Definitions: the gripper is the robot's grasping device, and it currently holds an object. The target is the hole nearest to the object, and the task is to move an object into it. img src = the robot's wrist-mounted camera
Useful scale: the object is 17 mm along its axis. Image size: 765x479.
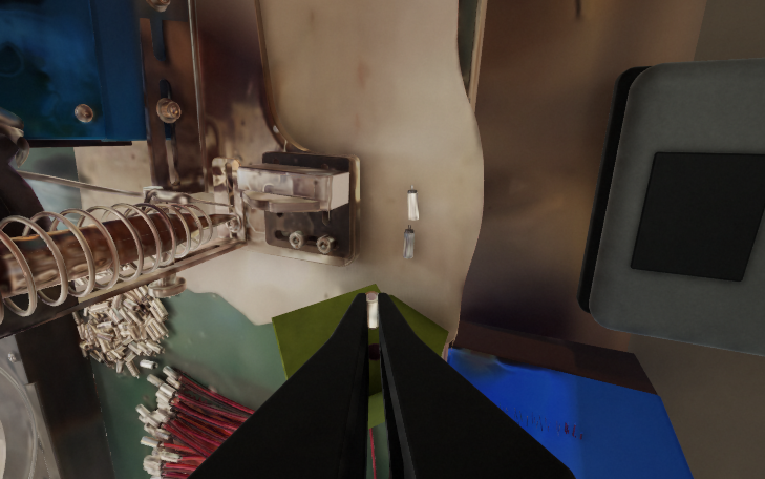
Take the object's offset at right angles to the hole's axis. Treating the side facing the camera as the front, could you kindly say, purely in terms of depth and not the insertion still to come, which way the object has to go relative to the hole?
Toward the front
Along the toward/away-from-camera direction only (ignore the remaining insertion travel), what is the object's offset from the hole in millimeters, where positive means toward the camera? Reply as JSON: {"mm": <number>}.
{"mm": -1.8}
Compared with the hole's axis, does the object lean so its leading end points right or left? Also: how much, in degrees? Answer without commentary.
0°
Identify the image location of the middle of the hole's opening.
(374,351)
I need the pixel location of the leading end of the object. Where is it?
(372,328)
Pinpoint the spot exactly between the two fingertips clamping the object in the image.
(372,307)
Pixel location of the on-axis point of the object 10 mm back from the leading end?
(372,310)
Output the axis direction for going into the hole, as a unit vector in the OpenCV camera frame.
[0.03, 0.80, 0.60]
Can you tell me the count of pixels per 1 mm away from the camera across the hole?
2.5
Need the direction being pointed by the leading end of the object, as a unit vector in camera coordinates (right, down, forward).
[0.04, 0.78, 0.63]
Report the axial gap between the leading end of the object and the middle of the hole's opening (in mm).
10.8
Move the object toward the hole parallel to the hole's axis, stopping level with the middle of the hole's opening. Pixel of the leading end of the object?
(373,347)
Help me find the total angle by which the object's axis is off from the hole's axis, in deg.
2
